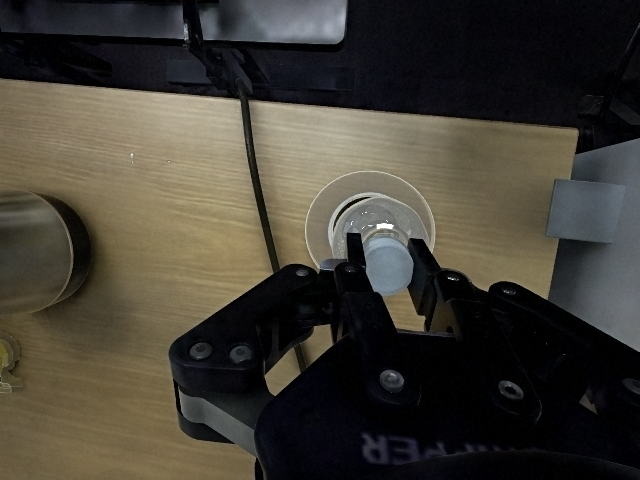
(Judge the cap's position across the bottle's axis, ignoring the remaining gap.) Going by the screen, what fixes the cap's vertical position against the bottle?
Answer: Bring it higher
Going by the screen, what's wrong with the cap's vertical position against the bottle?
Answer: It's low
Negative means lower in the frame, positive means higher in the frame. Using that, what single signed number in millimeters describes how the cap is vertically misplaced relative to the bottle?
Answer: -4.0 mm
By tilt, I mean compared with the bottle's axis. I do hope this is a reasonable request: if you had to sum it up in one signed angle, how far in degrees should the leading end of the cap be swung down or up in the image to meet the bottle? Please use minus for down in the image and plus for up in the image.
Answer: -10°
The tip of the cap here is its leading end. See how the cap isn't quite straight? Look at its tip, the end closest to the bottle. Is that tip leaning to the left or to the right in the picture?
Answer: Left
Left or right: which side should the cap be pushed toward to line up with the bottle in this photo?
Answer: right
